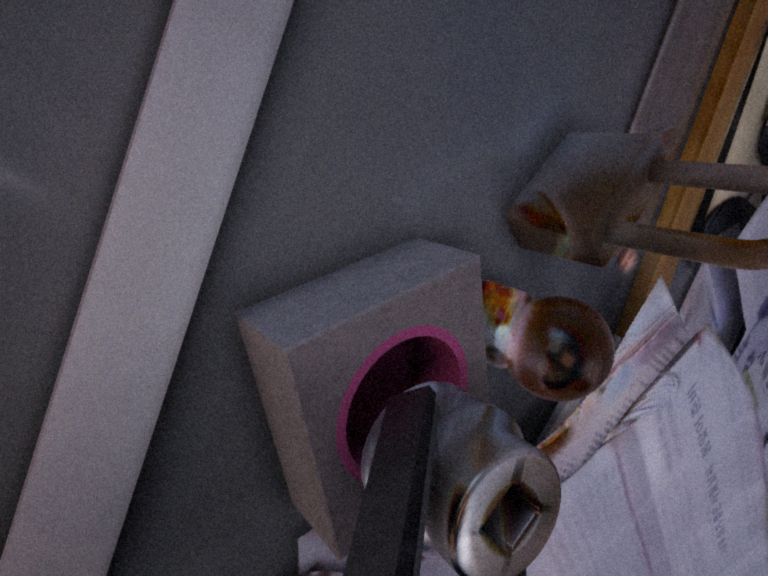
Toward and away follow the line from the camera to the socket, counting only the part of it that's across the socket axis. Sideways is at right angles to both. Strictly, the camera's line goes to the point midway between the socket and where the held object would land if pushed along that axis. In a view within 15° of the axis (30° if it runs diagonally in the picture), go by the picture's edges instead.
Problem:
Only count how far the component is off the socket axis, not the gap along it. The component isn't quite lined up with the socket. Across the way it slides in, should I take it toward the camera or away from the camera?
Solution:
toward
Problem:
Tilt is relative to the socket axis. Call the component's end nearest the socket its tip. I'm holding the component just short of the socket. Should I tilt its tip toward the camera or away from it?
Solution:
Toward the camera.
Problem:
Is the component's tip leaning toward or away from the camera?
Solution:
It's leaning away from the camera.
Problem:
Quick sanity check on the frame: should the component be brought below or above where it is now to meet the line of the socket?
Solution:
Above
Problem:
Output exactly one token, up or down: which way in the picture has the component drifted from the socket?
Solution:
down
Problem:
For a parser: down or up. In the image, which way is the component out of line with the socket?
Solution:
down
